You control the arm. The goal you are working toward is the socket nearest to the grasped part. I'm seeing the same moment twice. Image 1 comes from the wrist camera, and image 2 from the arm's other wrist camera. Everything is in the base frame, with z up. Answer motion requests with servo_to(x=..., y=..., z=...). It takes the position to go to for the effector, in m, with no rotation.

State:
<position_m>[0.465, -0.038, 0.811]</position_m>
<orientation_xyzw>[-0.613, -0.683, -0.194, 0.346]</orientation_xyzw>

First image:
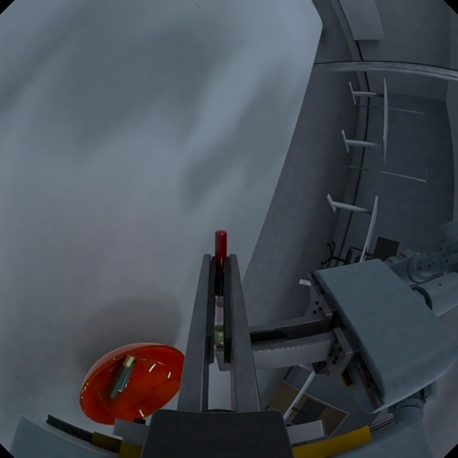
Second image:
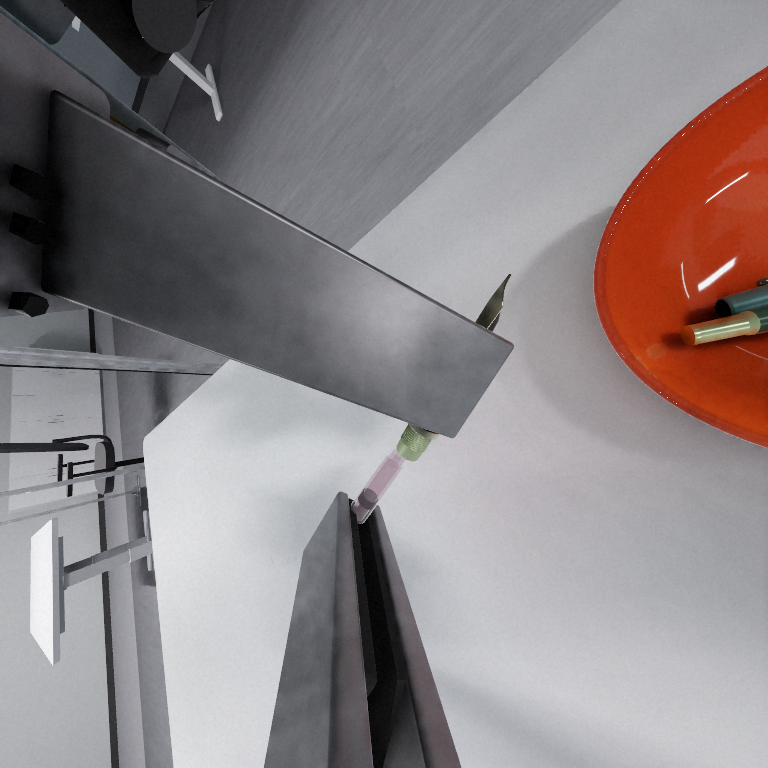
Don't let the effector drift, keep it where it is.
servo_to(x=0.465, y=-0.038, z=0.811)

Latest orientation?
[-0.613, -0.683, -0.194, 0.346]
